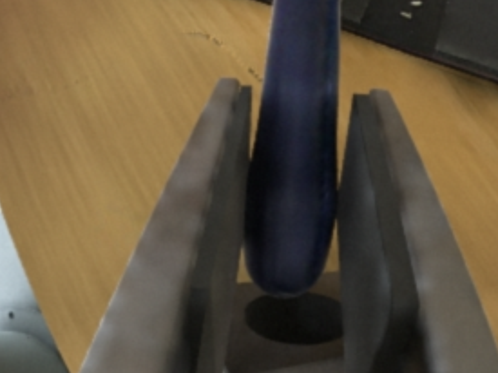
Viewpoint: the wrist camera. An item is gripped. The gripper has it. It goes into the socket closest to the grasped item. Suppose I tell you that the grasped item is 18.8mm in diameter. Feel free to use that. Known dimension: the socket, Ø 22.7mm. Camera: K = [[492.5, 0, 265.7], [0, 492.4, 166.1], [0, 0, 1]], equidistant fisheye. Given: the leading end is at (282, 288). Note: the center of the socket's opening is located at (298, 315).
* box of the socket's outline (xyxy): [243, 291, 353, 345]
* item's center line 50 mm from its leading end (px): (298, 48)
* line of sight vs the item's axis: 60 degrees
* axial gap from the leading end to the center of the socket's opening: 3 mm
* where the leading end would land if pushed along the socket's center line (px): (281, 300)

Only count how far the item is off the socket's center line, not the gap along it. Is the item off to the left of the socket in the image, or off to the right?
It's off to the left.

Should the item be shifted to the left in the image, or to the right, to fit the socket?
It should be shifted to the right.

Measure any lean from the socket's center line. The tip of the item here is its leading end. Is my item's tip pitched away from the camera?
Yes.

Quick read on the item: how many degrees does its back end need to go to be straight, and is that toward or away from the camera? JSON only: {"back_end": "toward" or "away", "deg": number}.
{"back_end": "away", "deg": 4}

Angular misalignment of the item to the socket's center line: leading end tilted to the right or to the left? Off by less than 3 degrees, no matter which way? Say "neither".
neither

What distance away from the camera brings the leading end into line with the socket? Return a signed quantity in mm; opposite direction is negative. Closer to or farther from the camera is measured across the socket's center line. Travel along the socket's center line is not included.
-7
